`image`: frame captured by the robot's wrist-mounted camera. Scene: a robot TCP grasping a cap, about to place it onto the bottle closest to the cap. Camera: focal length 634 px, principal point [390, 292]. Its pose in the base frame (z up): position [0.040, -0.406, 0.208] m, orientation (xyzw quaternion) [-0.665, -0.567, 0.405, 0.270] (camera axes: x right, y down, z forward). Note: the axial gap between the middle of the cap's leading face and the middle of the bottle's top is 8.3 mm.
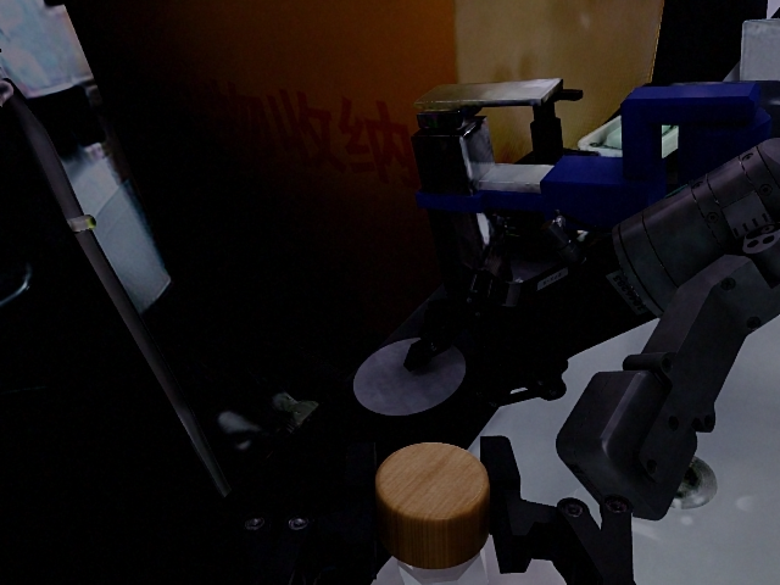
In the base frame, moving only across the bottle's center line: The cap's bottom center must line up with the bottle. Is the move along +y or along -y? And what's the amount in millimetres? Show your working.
Move right ≈ -0.3 mm, along [-0.17, 0.98, 0.00]
Move farther from the camera ≈ 0.3 mm, along [-0.98, -0.17, 0.00]
y: -0.3 × 0.98 + 0.3 × -0.17 = -0.3 mm
=> 0.3 mm -y

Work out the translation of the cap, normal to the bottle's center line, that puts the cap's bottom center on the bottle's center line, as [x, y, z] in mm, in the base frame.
[-0.2, -0.3, 0.0]

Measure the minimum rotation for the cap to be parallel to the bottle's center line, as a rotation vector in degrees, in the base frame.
[11, 8, 0]

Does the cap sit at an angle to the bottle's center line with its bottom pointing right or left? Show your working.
Bottom at [433, 525]
10 mm back along its center line: [432, 496]
If it were straight, that would be at [425, 501]
The difference has a component of 7.9 px right
At about 3.85 px/mm, that's 7.9 / 3.85 = 2.1 mm
Its rear end leans asin(2.1 / 10) = 12° that way, so its bottom points left
=> left

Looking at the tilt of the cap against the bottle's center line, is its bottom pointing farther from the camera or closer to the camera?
closer

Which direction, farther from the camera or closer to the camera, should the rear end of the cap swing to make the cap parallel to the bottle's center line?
closer
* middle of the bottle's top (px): [437, 543]
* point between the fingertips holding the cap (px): [429, 471]
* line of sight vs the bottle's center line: 36°
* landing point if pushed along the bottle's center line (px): [439, 544]
